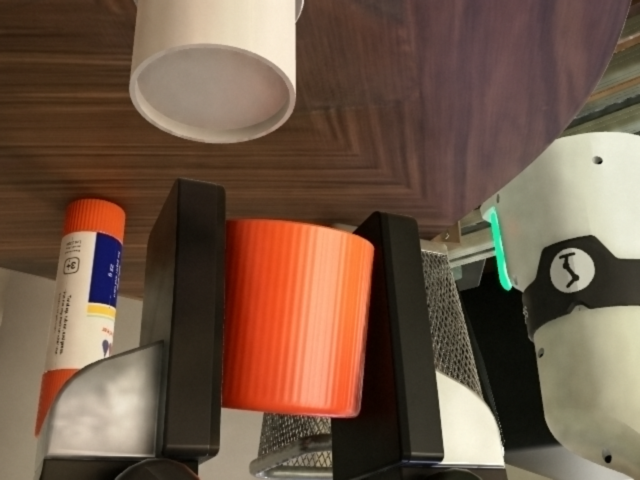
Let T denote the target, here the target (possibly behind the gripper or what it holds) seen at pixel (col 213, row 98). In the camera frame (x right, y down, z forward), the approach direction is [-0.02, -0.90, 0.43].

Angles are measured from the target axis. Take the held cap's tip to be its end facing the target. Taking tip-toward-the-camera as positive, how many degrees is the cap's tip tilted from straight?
14 degrees
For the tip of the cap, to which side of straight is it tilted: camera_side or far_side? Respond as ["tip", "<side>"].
["tip", "camera_side"]
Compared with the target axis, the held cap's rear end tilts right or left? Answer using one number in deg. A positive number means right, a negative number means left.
-5
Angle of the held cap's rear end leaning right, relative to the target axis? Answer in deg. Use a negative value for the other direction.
-5
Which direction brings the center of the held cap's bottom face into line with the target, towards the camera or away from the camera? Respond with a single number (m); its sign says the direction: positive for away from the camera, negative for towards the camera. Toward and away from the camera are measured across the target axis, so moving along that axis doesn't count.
-0.0135
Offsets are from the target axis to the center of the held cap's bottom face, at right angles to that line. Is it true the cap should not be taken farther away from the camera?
Yes
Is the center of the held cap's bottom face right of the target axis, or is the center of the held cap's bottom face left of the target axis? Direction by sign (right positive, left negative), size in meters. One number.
+0.0113
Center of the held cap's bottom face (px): (286, 240)
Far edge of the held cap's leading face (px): (284, 255)
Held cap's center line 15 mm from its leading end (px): (276, 338)
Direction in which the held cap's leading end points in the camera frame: [0.09, -0.98, 0.20]
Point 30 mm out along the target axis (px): (204, 292)
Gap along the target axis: 0.0160 m
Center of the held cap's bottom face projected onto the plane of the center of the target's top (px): (286, 151)
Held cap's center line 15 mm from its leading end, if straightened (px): (287, 333)
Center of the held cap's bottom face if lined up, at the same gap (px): (208, 195)
